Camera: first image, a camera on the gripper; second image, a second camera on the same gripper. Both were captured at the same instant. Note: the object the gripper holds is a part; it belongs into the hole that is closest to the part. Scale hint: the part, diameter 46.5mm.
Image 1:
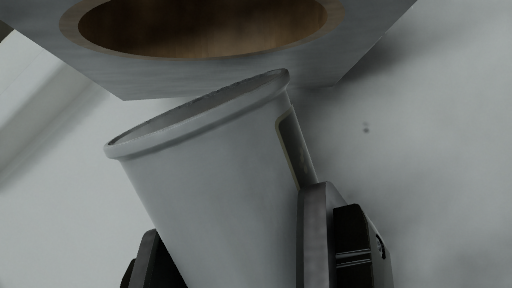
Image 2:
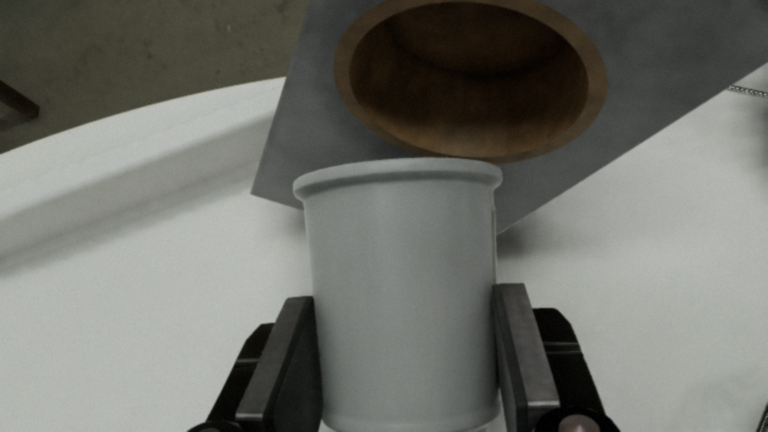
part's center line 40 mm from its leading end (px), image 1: [259, 253]
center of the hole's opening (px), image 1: [205, 29]
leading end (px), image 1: [195, 105]
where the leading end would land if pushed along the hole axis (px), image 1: [191, 55]
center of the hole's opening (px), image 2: [464, 93]
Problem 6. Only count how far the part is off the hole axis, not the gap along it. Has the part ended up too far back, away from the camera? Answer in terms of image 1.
Yes
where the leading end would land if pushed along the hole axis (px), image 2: [405, 135]
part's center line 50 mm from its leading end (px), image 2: [411, 406]
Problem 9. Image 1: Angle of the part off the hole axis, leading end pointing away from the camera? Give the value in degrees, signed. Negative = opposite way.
-13
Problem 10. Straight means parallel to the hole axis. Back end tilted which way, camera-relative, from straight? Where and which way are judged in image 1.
Away from the camera.
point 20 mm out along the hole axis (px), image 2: [451, 177]
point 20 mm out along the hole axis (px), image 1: [212, 130]
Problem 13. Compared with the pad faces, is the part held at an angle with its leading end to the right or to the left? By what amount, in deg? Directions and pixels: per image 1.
right, 1 degree
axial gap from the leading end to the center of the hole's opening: 12 mm
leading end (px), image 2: [396, 179]
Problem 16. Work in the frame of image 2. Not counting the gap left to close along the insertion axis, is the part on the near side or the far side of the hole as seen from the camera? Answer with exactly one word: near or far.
far
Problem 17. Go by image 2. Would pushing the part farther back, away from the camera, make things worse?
Yes
